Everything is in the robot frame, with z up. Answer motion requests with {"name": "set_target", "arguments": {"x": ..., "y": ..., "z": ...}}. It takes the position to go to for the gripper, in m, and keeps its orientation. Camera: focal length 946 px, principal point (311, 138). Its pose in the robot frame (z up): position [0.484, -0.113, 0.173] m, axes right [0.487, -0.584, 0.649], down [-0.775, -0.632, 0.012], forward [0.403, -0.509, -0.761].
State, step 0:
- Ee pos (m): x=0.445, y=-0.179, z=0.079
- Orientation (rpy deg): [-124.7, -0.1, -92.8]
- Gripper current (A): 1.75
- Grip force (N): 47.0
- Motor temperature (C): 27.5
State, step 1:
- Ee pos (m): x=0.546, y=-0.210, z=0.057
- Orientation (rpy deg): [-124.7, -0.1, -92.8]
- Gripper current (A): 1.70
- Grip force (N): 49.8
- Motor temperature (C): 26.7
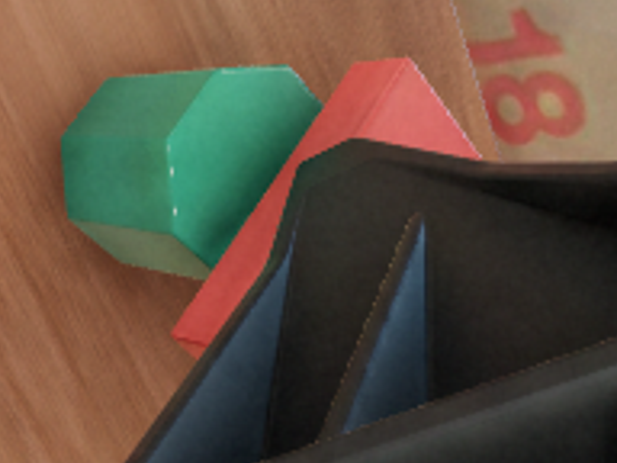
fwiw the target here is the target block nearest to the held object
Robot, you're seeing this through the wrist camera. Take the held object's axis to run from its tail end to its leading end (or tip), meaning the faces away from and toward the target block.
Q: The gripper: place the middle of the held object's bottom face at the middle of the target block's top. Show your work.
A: Now at x=0.546, y=-0.210, z=0.057
Move by x=0.004, y=0.014, z=-0.005
x: 0.546 + 0.004 = 0.550
y: -0.210 + 0.014 = -0.196
z: 0.057 - 0.005 = 0.052
Final answer: {"name": "set_target", "arguments": {"x": 0.550, "y": -0.196, "z": 0.052}}
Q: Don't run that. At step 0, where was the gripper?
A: x=0.445, y=-0.179, z=0.079
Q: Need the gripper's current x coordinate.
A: 0.546
